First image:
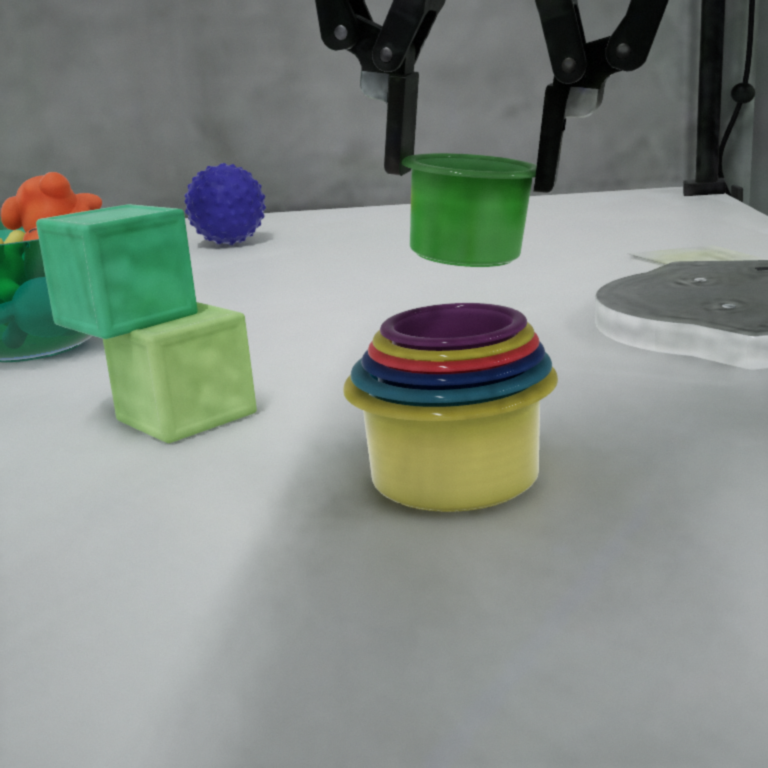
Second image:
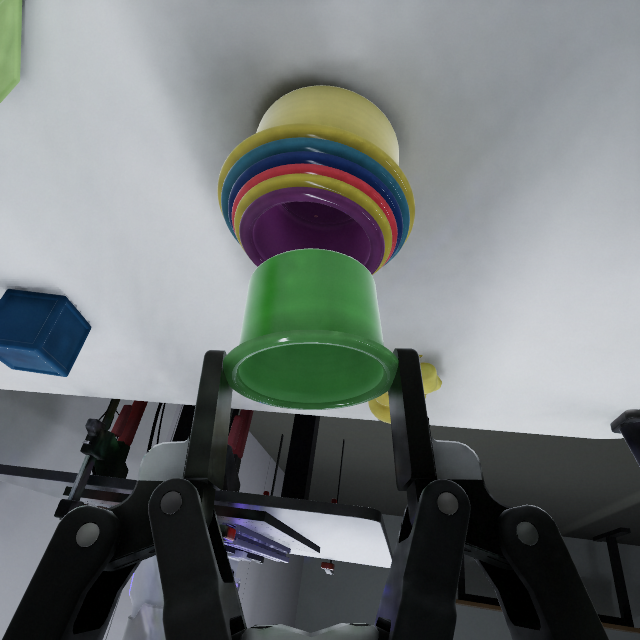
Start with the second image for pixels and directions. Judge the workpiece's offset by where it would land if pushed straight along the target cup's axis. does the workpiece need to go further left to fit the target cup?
yes
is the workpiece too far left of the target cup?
no
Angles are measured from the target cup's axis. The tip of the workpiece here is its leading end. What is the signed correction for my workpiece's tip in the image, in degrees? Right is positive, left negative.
8°
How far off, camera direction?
9.2 mm too close to the camera.
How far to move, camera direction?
9.2 mm away from the camera.
